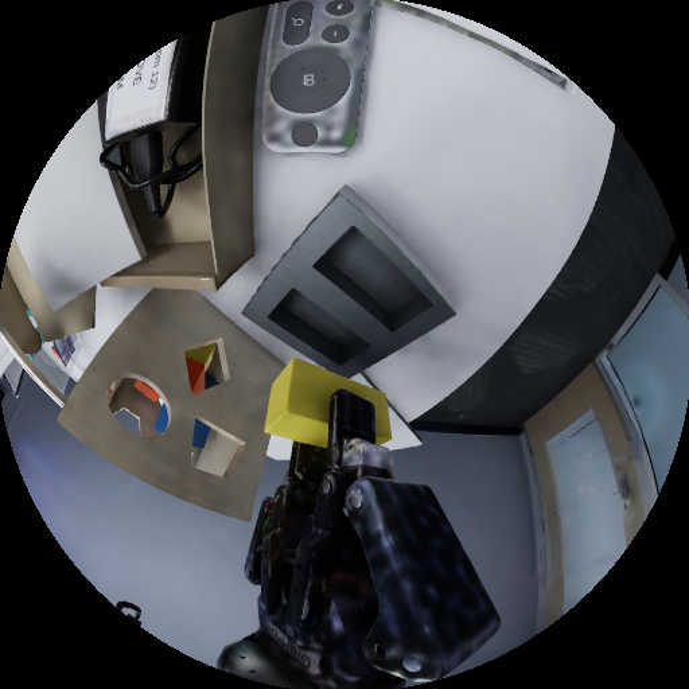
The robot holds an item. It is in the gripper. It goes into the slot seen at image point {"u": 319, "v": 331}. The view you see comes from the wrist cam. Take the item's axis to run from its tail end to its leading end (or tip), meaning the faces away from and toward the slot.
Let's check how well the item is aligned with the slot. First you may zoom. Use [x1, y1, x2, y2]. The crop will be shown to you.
[210, 220, 460, 470]
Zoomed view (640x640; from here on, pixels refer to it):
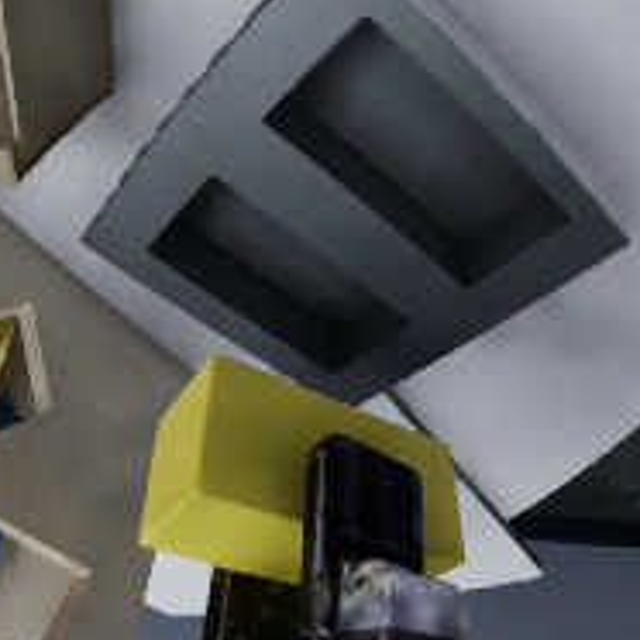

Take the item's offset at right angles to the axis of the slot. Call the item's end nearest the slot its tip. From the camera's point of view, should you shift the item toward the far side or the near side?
The near side

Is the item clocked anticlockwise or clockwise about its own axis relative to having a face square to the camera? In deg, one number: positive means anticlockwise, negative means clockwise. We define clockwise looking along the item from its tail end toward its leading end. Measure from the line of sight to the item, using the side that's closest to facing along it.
-32

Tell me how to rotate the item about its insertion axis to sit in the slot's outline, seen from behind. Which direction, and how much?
Clockwise, 7 degrees

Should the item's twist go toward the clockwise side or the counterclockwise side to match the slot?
clockwise

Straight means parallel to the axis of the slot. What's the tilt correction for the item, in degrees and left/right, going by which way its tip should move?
7° right

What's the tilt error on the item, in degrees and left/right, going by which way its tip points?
7° left
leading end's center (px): [308, 434]
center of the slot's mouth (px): [279, 287]
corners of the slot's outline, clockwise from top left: [212, 173], [413, 323], [332, 375], [145, 250]
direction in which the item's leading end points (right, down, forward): [-0.02, -0.72, 0.69]
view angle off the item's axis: 57°
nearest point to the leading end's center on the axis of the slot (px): [253, 392]
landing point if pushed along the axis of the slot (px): [325, 329]
